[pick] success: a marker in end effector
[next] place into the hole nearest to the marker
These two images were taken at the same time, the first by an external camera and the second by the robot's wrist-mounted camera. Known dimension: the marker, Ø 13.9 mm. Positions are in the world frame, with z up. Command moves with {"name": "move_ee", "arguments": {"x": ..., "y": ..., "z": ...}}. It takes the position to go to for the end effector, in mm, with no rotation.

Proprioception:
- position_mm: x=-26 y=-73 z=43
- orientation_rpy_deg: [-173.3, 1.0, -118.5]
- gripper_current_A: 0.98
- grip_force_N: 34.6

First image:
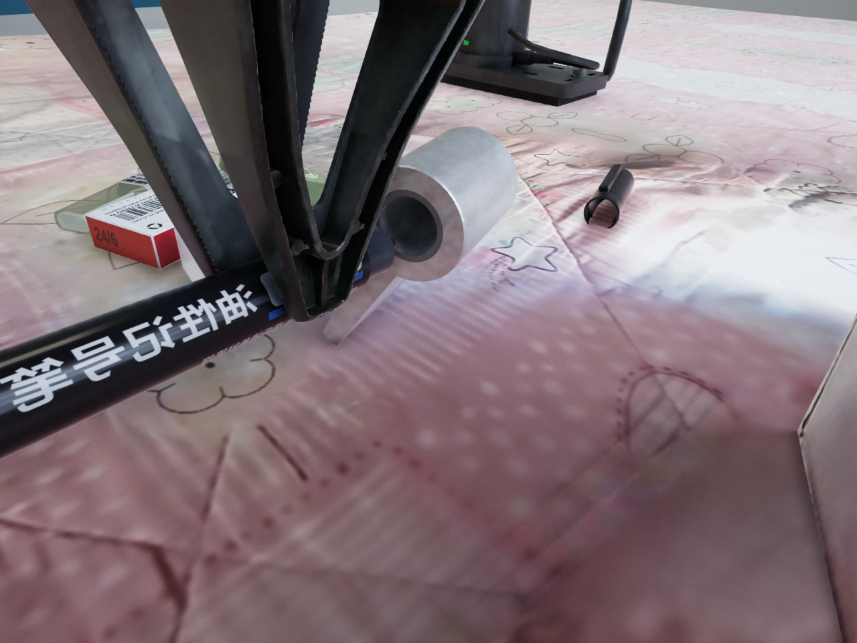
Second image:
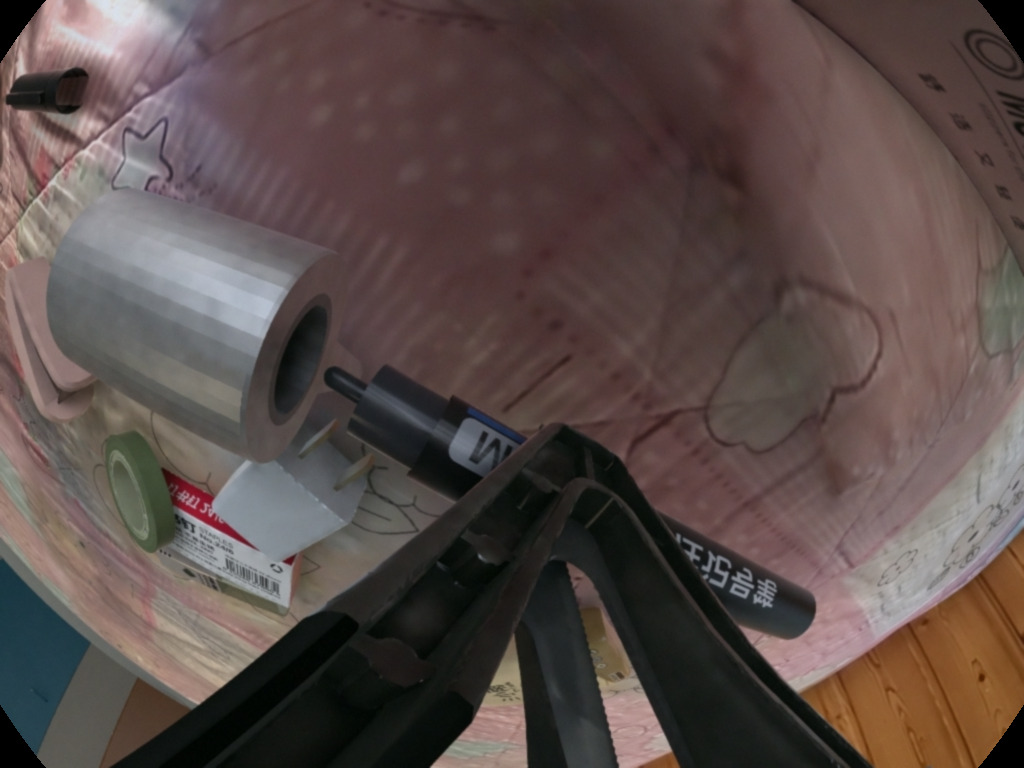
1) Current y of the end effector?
-73 mm
